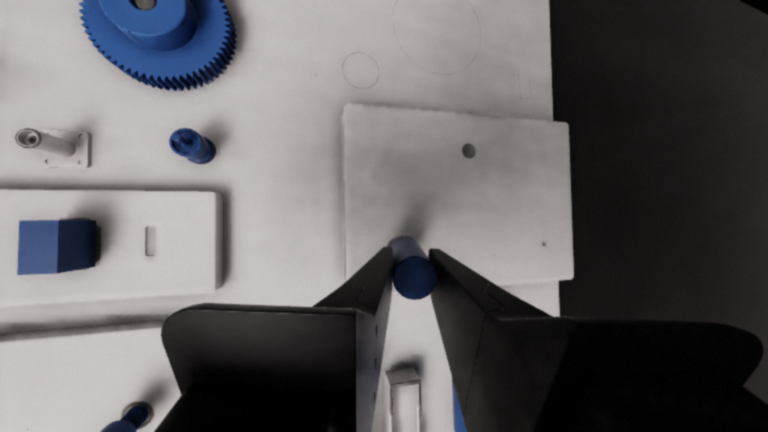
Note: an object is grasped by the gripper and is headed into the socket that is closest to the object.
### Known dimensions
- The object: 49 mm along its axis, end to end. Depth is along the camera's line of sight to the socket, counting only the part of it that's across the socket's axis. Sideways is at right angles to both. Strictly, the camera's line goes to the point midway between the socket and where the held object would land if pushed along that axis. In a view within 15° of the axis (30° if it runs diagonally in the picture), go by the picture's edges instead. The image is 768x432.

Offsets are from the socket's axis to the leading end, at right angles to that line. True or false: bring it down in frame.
True

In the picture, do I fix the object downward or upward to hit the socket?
Fix it downward in the picture.

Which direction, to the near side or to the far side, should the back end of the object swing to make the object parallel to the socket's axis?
Far side

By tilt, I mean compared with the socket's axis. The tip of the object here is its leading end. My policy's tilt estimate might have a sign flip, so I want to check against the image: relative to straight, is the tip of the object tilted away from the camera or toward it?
The tip is tilted away from the camera.

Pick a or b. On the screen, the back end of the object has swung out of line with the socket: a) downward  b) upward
a

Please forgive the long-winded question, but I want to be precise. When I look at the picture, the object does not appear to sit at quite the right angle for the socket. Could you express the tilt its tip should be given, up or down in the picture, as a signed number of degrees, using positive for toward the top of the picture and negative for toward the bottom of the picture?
-10°

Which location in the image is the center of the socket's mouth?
x=401, y=250

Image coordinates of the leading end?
x=405, y=249

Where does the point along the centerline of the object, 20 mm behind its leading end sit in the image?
x=408, y=258

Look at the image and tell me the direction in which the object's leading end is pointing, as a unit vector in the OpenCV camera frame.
[0.01, -0.07, 1.00]

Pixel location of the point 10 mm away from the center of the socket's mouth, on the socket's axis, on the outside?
x=406, y=252

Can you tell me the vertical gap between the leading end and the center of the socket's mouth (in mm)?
2.6

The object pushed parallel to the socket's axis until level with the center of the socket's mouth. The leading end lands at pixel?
x=403, y=249

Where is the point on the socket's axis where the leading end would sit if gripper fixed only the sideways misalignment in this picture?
x=402, y=251
